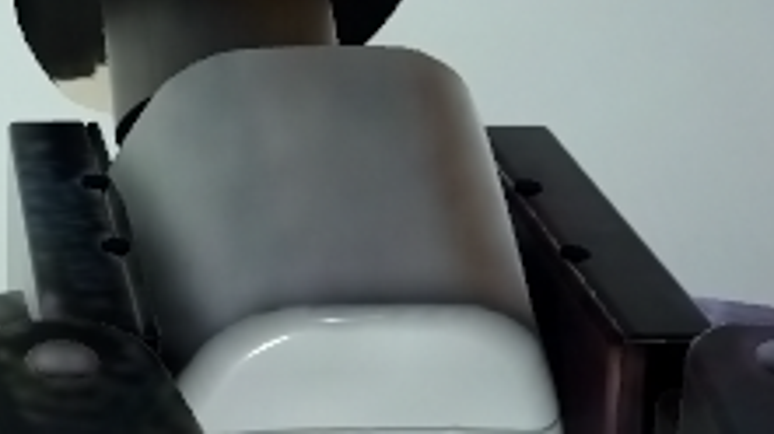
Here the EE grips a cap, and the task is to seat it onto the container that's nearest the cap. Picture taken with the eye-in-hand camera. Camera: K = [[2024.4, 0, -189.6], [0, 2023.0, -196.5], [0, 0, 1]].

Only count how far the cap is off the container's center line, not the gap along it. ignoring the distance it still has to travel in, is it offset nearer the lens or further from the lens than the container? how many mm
further from the lens, 6.1 mm
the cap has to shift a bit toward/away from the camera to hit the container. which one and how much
toward, 6.1 mm
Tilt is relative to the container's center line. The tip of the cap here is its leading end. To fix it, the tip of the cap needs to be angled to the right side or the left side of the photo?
It needs to be angled to the right side.
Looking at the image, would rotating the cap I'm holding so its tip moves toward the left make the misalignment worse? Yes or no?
Yes
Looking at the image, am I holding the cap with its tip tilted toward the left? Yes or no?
Yes
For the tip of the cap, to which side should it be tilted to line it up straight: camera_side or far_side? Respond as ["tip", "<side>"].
["tip", "camera_side"]
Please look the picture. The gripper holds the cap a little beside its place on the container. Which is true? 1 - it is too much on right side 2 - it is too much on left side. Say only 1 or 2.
1
